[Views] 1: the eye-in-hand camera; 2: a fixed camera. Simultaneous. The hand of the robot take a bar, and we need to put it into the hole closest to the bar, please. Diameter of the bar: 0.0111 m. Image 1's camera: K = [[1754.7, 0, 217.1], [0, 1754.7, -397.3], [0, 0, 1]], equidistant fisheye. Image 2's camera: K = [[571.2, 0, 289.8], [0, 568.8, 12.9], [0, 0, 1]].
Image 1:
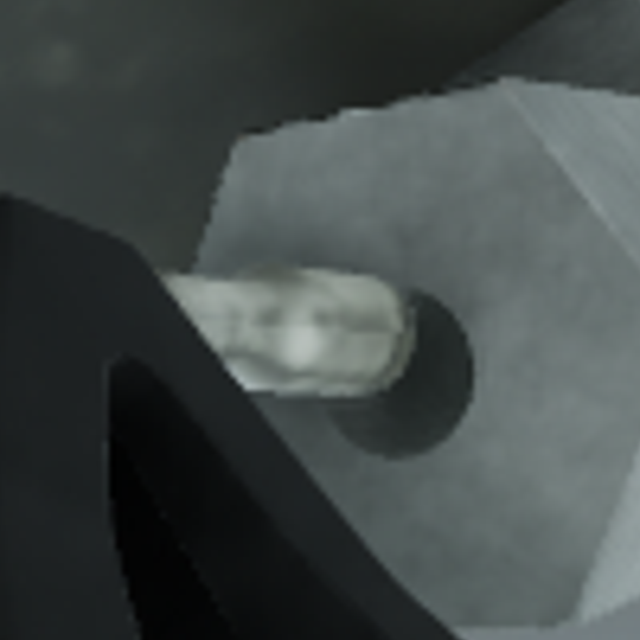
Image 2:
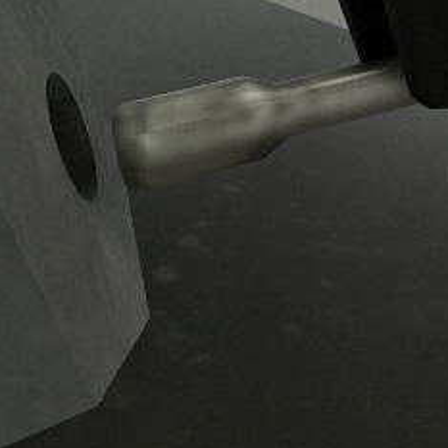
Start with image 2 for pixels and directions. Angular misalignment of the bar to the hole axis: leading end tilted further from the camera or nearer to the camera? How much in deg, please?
Nearer, 2°
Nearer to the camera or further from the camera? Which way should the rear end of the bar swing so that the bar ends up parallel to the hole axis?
Nearer
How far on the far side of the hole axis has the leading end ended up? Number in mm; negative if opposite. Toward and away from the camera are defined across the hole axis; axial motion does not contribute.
-1.4
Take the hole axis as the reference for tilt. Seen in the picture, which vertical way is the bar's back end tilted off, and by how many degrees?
Down, 6°
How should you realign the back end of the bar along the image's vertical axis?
Tilt it up
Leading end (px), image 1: x=371, y=335
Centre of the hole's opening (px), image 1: x=393, y=372
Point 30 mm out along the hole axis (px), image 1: x=208, y=394
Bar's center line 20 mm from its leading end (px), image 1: x=237, y=324
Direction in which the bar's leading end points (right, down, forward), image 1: [0.63, 0.37, 0.69]
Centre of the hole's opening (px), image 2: x=73, y=136
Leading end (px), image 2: x=119, y=150
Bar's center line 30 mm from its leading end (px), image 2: x=345, y=94
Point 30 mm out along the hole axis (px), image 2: x=295, y=59
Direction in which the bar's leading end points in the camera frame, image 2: [-0.96, 0.20, -0.20]
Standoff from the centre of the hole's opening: 5.0 mm
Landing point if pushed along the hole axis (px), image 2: x=79, y=164
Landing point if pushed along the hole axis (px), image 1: x=397, y=332
